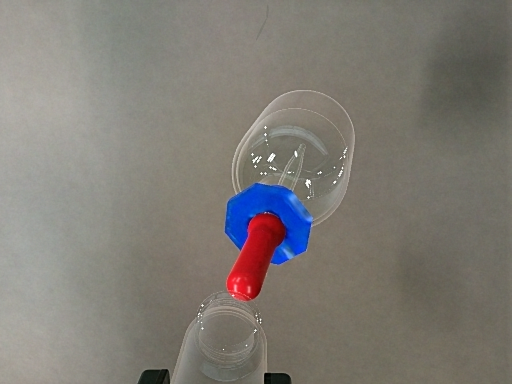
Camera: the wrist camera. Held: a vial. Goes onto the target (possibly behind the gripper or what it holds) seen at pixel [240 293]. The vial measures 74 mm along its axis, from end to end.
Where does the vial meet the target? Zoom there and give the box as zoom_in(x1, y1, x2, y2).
zoom_in(170, 230, 310, 370)
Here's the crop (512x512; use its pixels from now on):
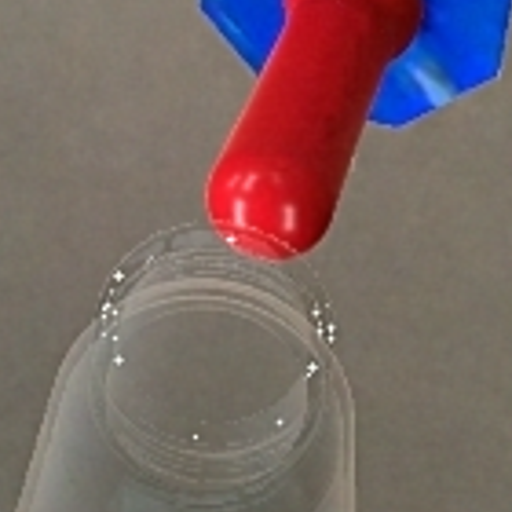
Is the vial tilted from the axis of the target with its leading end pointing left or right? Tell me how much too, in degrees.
left, 6°
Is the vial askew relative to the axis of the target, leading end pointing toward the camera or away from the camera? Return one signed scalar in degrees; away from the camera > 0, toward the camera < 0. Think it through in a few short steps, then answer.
If it were straight, the vial would be seen about 44° from end-on
It's seen about 25° from end-on
Its back end leans 44 - 25 = 19° toward the camera, so its leading end points away from the camera
So: +19
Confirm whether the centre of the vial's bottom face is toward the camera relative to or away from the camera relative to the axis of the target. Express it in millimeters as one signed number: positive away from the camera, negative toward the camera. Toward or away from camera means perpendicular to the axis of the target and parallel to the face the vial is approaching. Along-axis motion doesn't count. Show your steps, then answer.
Leading end at (215, 331), target at (257, 230)
Gap along the axis ≈ 6.0 mm
Pushed straight on, it lands at (232, 291)
Its miss has a component of 66.1 px away from the camera
Scale that way ≈ 7.78 px/mm
Offset = 66.1 / 7.78 = 8.5 mm
So: +8.5
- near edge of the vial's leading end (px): (255, 224)
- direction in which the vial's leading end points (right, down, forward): [0.02, -0.21, 0.98]
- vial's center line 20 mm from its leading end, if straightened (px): (151, 480)
